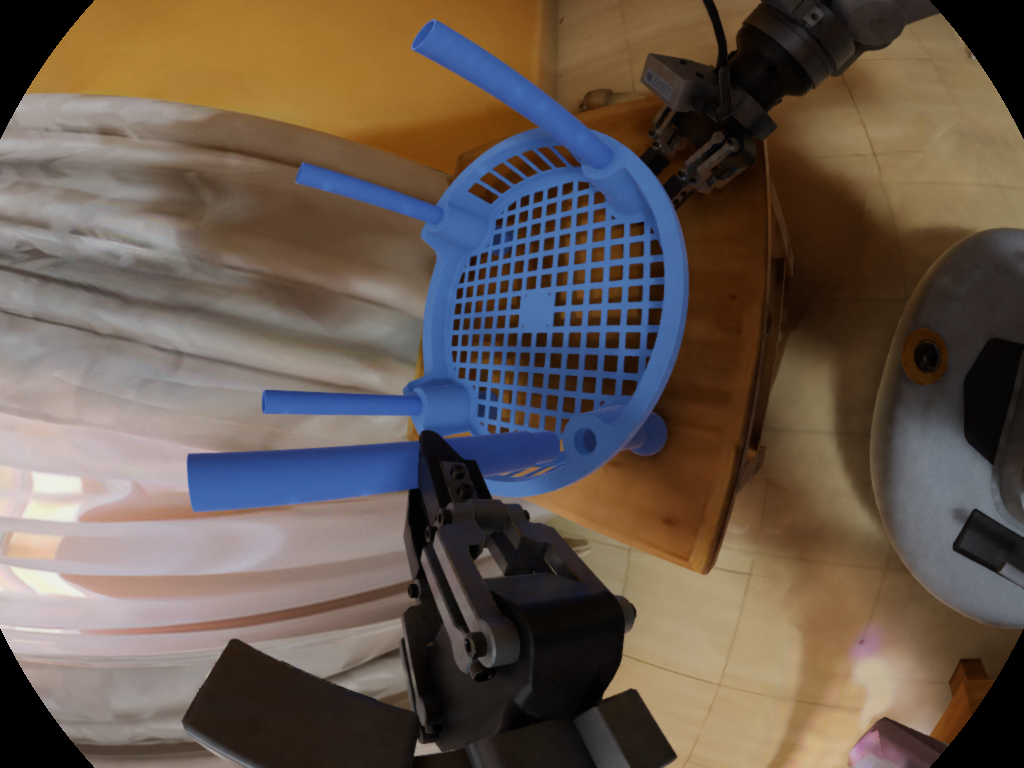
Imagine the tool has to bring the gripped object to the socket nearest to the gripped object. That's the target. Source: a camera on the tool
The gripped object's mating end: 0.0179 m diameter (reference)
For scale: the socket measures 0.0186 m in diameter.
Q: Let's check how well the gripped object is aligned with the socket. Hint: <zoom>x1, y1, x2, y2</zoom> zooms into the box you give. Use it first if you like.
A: <zoom>450, 320, 650, 520</zoom>
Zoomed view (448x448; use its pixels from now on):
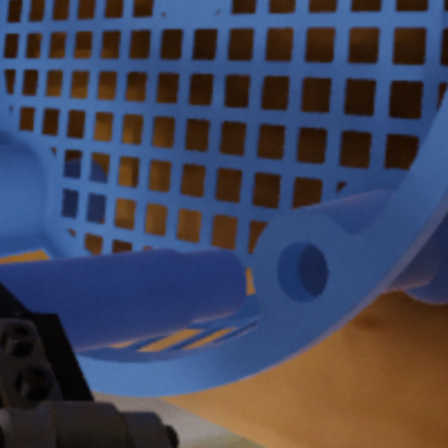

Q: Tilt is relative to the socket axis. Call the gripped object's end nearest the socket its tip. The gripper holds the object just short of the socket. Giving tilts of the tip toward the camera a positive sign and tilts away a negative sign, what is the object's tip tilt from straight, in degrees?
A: +4°

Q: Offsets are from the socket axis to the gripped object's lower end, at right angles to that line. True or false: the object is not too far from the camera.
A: True

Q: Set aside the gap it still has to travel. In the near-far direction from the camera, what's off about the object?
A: It's too near the camera.

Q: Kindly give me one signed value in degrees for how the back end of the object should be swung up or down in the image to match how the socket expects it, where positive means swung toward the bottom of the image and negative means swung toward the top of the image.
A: -2°

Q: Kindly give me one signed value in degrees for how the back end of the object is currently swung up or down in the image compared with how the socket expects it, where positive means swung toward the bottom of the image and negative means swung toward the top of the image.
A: +2°

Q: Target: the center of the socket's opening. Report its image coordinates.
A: (302, 272)

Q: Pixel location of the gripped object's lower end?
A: (223, 281)

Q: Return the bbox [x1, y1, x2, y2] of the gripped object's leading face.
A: [199, 247, 249, 315]

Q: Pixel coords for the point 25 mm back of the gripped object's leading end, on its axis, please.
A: (154, 292)

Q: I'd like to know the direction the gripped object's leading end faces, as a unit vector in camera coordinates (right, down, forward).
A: [0.74, 0.01, 0.67]

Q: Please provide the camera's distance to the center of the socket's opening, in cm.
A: 26.9 cm

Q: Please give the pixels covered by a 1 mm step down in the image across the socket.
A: 3.3
